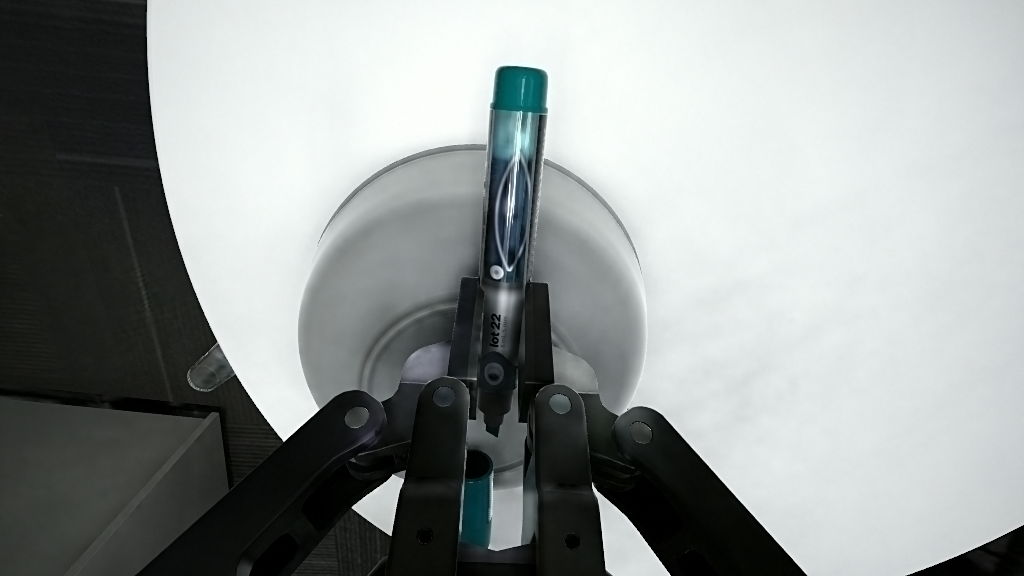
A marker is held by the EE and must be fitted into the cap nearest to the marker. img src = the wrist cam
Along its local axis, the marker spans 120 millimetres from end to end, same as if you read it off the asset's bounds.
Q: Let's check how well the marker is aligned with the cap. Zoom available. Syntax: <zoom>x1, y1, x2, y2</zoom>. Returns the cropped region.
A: <zoom>400, 320, 580, 500</zoom>
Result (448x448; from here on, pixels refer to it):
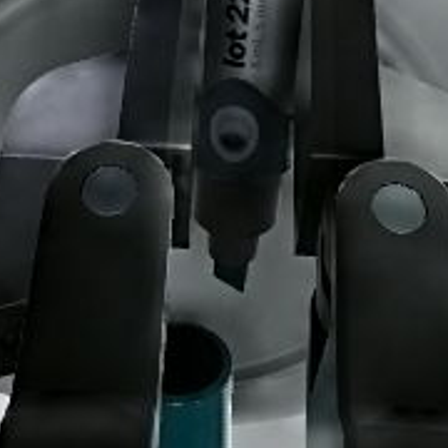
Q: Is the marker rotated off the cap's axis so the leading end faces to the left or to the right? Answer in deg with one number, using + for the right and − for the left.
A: 0
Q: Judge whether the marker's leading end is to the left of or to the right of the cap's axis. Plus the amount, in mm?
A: right, 7.5 mm
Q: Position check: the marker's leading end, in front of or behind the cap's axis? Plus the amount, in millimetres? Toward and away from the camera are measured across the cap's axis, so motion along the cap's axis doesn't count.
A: in front, 0.2 mm
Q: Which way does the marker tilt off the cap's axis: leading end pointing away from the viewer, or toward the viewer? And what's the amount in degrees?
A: away, 1°
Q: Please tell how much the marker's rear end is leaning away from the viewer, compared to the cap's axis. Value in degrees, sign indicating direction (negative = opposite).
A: -1
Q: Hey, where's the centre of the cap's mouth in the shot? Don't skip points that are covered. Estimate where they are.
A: (179, 360)
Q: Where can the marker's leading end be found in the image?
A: (235, 283)
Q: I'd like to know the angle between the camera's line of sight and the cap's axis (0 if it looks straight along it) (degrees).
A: 45°
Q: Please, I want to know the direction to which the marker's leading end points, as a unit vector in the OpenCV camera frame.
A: [-0.08, 0.91, 0.41]
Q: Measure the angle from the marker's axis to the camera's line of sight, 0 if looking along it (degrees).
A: 47°
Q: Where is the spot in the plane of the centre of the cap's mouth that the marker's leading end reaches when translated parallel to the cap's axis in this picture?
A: (228, 364)
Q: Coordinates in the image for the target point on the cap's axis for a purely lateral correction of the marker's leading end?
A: (184, 278)
